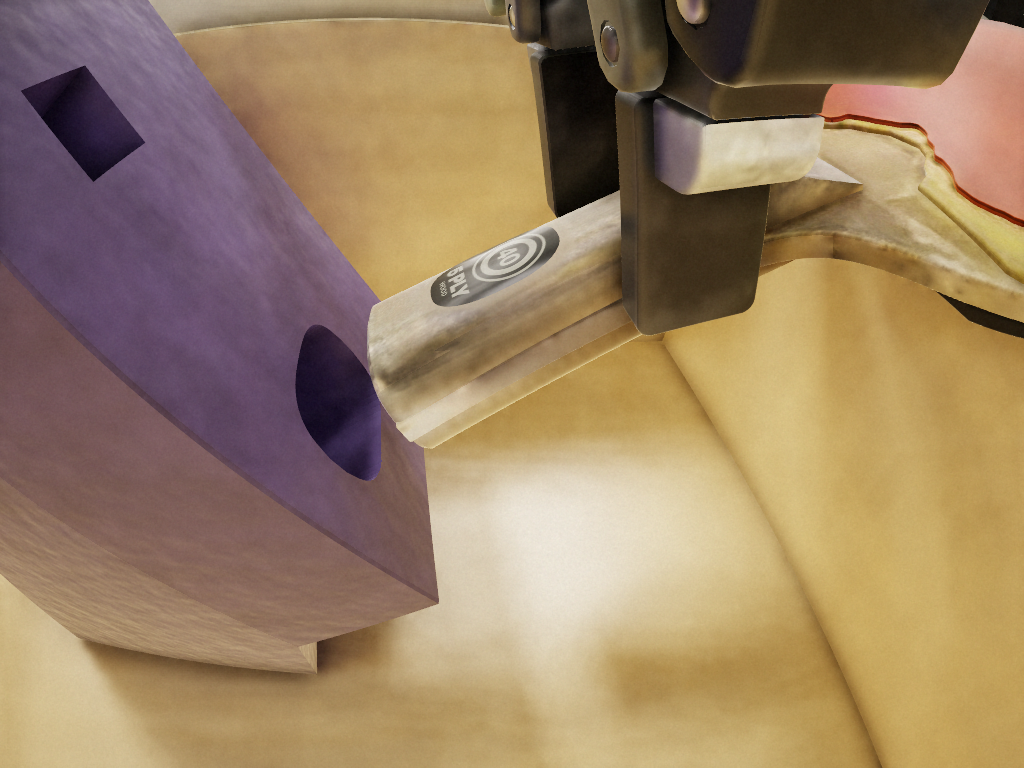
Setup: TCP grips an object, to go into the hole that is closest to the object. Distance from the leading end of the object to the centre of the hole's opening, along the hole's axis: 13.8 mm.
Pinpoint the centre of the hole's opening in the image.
[342, 398]
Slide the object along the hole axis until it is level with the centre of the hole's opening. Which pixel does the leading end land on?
[344, 405]
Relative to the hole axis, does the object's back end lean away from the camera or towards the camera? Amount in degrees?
Away, 1°
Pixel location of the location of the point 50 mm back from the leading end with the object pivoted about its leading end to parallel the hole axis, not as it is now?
[617, 262]
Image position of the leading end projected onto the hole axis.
[394, 370]
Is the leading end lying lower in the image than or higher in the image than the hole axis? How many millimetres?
Lower, 1.4 mm
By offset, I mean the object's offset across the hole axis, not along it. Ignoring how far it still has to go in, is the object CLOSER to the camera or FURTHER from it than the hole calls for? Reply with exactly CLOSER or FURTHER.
CLOSER
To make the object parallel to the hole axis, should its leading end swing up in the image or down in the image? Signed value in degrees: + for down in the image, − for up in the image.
1
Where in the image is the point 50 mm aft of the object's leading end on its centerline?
[619, 267]
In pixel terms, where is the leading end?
[396, 377]
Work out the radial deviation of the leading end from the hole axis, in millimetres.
1.7 mm
